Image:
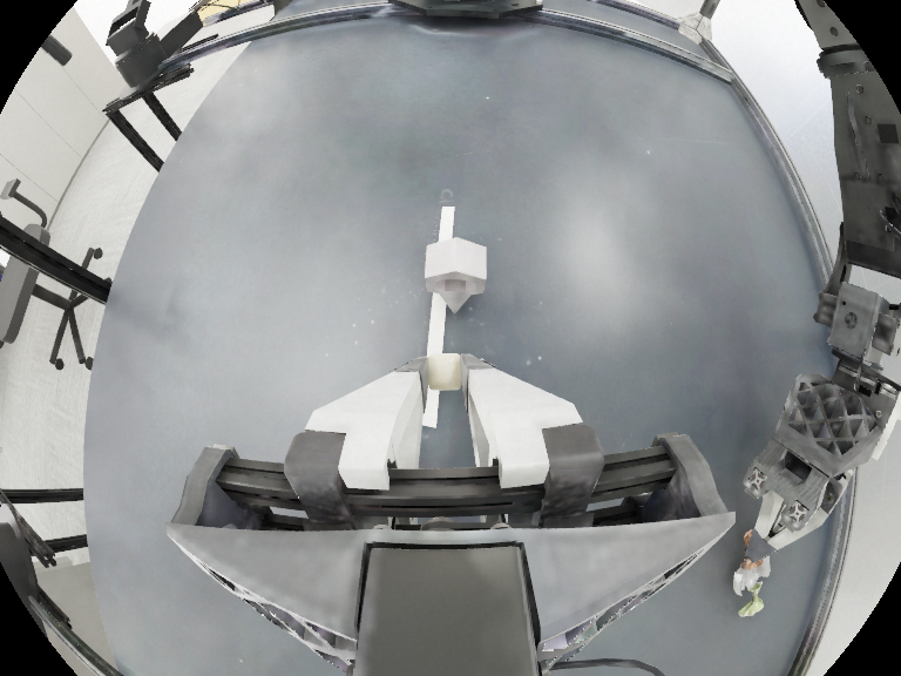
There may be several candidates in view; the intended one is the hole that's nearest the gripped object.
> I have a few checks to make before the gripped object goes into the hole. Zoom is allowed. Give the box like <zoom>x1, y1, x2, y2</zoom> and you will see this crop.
<zoom>380, 250, 540, 410</zoom>
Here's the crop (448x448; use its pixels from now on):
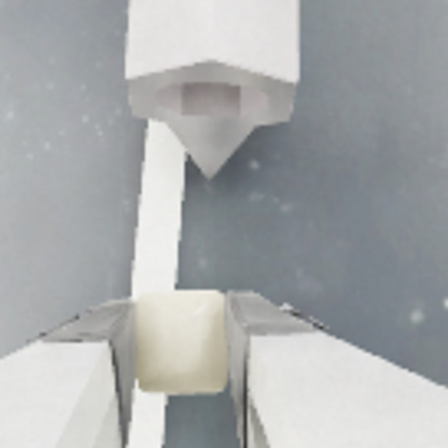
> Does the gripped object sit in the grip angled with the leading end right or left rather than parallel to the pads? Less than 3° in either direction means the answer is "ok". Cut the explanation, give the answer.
ok
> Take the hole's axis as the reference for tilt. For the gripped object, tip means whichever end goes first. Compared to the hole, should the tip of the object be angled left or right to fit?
Right.
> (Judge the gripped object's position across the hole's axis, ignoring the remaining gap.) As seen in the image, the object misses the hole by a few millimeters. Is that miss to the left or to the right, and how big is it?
To the left, 4.1 mm
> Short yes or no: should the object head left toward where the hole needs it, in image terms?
No
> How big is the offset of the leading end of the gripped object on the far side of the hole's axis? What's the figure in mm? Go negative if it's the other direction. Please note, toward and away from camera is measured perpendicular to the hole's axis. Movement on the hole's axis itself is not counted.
7.9
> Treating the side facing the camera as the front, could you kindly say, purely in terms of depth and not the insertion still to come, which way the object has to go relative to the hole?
Toward the front
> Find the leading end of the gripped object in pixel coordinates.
(180, 292)
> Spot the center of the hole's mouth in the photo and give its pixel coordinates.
(211, 100)
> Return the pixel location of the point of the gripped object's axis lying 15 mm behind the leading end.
(182, 379)
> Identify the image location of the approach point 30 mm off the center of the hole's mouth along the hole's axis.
(205, 268)
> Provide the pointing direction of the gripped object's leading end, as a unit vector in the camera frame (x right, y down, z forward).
[-0.03, -0.97, 0.25]
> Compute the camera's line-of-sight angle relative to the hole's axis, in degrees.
66.5°
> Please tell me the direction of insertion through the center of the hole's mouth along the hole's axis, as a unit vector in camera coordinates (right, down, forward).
[0.04, -0.97, 0.26]
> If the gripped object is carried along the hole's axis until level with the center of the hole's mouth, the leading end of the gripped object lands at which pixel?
(187, 116)
